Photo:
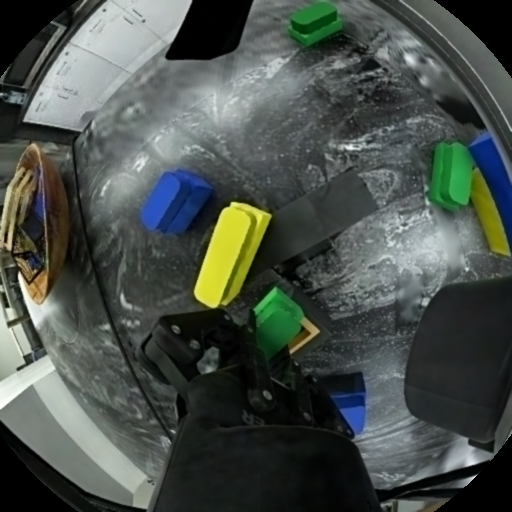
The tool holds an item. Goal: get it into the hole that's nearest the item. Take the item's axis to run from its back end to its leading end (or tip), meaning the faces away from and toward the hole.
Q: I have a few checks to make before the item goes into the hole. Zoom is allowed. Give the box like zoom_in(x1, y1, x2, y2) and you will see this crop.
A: zoom_in(180, 240, 360, 420)
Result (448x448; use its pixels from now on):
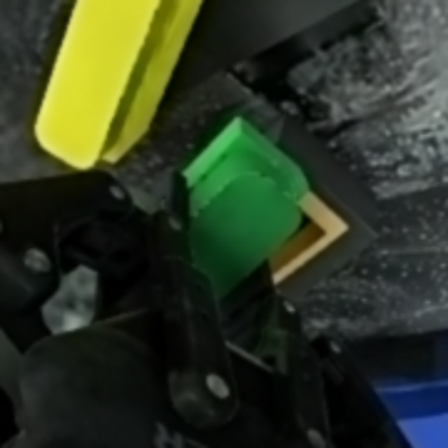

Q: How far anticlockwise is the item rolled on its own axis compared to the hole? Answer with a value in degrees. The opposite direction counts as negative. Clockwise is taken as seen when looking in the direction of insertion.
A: -0.2

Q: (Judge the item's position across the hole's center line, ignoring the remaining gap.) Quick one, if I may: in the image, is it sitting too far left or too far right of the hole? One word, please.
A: left

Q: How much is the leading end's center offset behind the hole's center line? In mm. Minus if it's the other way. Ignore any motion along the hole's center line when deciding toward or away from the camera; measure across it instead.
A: -22.1

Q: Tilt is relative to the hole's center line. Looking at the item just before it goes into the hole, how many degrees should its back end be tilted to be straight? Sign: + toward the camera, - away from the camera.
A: -6.5°

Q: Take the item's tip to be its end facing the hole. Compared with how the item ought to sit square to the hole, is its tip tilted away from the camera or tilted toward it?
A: Away from the camera

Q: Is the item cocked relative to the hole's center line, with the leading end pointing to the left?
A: yes

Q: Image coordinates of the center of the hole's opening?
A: x=240, y=253

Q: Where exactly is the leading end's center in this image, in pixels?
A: x=210, y=203

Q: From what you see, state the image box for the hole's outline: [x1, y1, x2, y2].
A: [161, 178, 327, 315]

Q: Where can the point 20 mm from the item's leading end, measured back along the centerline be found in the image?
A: x=212, y=229

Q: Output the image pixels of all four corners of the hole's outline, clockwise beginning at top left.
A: x=161, y=268, x=267, y=178, x=327, y=233, x=216, y=315

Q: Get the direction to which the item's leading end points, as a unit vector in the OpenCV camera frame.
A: [0.01, -0.16, 0.99]

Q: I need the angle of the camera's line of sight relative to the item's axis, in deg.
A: 26.5°

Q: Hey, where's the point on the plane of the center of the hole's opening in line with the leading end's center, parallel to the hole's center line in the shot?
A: x=216, y=192
